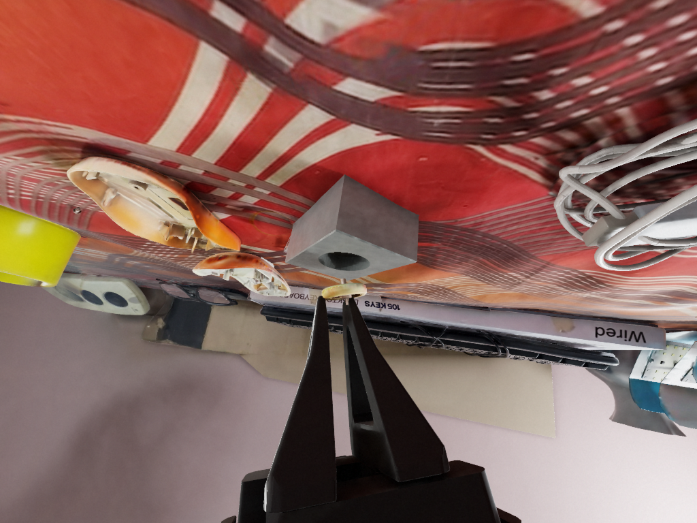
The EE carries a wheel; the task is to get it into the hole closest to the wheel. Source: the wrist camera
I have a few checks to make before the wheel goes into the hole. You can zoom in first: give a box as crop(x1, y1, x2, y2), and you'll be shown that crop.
crop(300, 220, 400, 320)
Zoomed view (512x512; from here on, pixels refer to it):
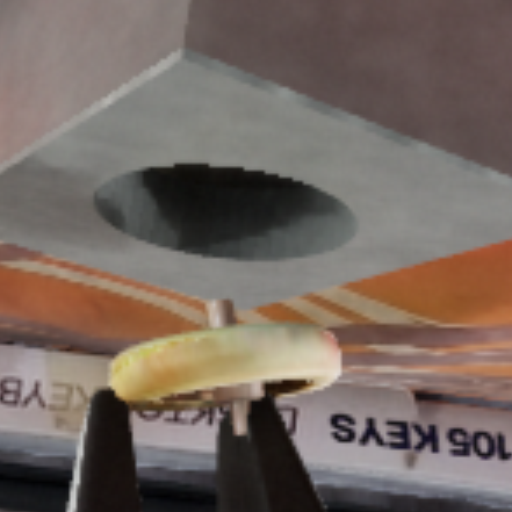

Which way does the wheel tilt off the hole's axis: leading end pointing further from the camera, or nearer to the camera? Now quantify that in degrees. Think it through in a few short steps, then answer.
If it were straight, the wheel would be seen about 75° from end-on
It's seen about 80° from end-on
Its back end leans 80 - 75 = 5° further from the camera, so its leading end points nearer to the camera
Final answer: 5 degrees nearer

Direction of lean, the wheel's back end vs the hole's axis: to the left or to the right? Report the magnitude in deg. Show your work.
Leading end at x=220, y=301
10 mm back along its center line: x=231, y=395
If it were straight, that would be at x=207, y=394
The difference has a component of 24.1 px to the right
At about 9.6 px/mm, that's 24.1 / 9.6 = 2.5 mm
Its back end leans asin(2.5 / 10) = 14° that way, so its leading end points to the left
Final answer: 14 degrees right

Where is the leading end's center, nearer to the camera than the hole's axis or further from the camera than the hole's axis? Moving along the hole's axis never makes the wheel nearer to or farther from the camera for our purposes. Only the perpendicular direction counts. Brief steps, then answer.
Leading end at x=220, y=301, hole at x=224, y=217
Gap along the axis ≈ 6.5 mm
Pushed straight in, it lands at x=228, y=243
Its miss has a component of 25.2 px further from the camera
Scale that way ≈ 2.92 px/mm
Offset = 25.2 / 2.92 = 8.6 mm
Final answer: Further
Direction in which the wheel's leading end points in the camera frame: [-0.12, -0.96, 0.24]
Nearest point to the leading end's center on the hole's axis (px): x=215, y=279
